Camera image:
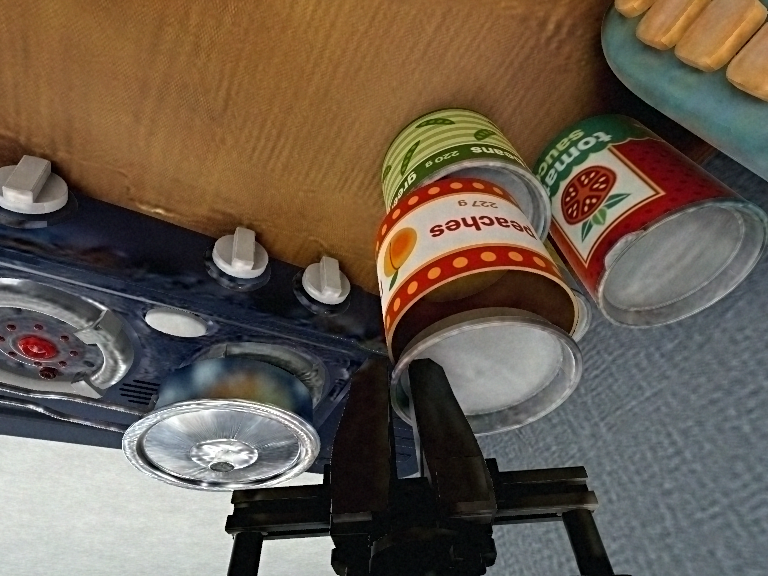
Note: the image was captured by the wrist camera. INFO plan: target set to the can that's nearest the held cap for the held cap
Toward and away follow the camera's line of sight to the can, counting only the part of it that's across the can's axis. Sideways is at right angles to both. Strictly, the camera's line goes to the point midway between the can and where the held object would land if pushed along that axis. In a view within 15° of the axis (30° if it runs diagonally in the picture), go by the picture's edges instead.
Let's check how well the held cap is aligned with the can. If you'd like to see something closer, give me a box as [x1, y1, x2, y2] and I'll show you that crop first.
[300, 170, 640, 510]
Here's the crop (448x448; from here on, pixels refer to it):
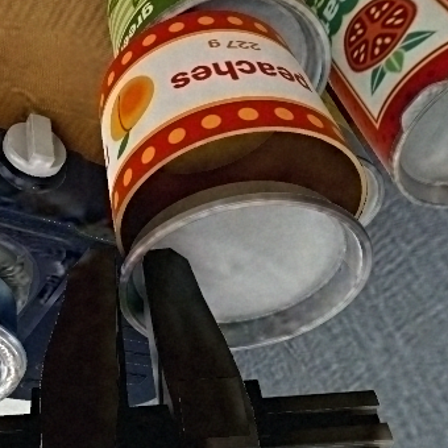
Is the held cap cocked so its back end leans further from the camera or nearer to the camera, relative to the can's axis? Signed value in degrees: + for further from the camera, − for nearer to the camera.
-2
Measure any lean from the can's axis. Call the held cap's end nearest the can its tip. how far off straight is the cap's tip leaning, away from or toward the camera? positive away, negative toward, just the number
+2°
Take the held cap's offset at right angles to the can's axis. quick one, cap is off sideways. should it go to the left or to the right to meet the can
to the right
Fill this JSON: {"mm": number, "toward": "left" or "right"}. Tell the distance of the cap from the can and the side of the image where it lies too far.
{"mm": 4.1, "toward": "left"}
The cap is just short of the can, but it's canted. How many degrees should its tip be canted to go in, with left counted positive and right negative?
+2°
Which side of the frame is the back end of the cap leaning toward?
Left
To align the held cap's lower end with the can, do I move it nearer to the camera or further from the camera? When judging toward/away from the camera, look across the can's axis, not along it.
Nearer
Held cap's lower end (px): (235, 258)
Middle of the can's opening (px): (239, 221)
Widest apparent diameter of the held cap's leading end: 225 px
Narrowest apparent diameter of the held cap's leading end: 133 px
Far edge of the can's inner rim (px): (259, 283)
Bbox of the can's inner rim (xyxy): [120, 130, 361, 290]
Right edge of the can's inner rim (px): (362, 183)
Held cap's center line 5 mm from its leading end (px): (240, 273)
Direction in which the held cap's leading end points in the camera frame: [-0.06, -0.67, 0.74]
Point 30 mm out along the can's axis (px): (276, 324)
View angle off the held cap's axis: 54°
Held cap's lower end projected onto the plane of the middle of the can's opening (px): (233, 251)
